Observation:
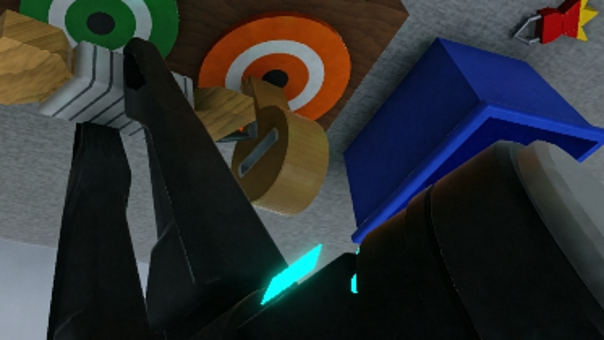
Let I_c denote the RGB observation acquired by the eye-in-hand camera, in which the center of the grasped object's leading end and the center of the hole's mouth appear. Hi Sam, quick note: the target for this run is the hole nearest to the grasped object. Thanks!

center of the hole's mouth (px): (257, 152)
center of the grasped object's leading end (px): (256, 136)
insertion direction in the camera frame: [0.84, 0.36, 0.40]
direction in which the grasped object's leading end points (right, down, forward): [0.74, 0.30, 0.60]
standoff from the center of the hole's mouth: 2.3 mm
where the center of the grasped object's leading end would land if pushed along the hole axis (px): (261, 138)
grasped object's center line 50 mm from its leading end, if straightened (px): (124, 86)
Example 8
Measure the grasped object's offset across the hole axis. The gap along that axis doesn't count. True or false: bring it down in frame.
True
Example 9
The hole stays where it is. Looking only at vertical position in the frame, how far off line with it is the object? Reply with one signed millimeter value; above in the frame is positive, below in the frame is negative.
+5.2 mm
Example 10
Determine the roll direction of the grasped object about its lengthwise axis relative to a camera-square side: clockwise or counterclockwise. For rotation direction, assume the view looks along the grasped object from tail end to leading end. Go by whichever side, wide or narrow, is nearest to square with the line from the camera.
counterclockwise
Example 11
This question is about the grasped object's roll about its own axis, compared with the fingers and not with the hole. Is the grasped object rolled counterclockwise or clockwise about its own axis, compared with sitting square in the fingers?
clockwise
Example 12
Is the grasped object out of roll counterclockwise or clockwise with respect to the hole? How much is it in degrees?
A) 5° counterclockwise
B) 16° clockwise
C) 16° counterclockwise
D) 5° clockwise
B
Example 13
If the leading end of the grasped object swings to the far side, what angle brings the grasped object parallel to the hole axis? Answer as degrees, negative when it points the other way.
-13
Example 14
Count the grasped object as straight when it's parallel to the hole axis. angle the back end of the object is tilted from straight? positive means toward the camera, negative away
+13°
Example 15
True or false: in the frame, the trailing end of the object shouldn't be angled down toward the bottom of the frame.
True
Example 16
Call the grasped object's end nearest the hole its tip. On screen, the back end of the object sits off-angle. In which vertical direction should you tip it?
Up
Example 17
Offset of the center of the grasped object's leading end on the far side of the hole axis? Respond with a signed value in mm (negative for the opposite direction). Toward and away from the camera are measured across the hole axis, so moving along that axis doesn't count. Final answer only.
0.9
